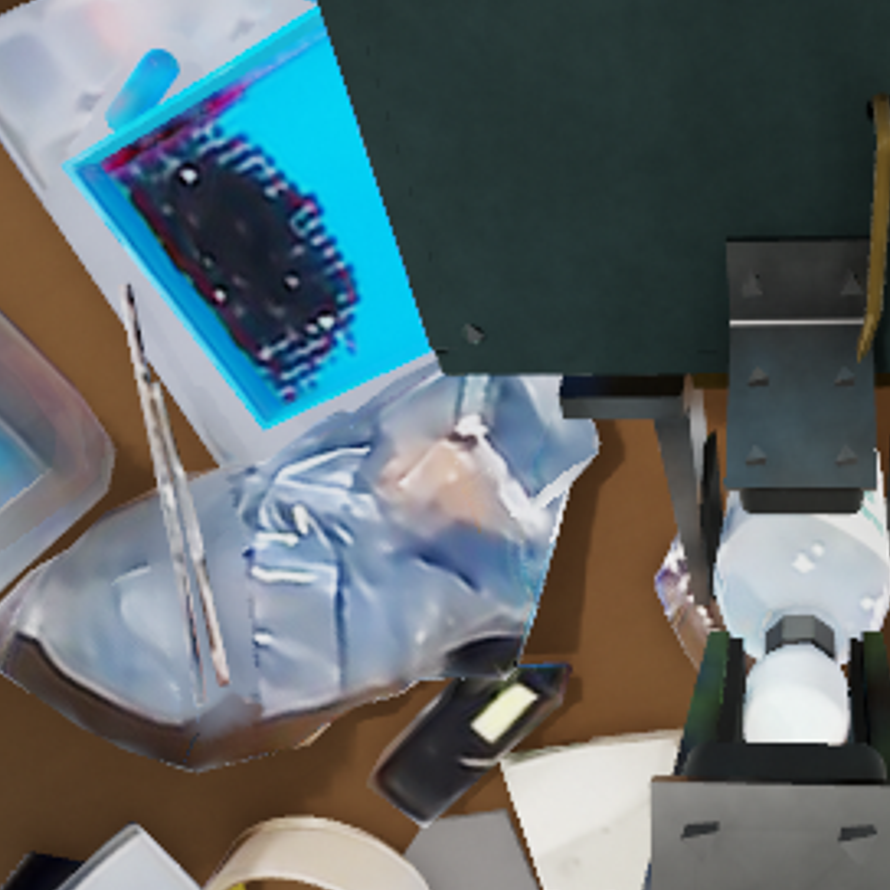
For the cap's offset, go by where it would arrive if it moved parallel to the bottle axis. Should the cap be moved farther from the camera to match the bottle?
Yes
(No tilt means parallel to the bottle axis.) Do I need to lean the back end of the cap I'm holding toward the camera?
No.
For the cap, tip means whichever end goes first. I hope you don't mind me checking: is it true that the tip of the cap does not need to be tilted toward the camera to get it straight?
No
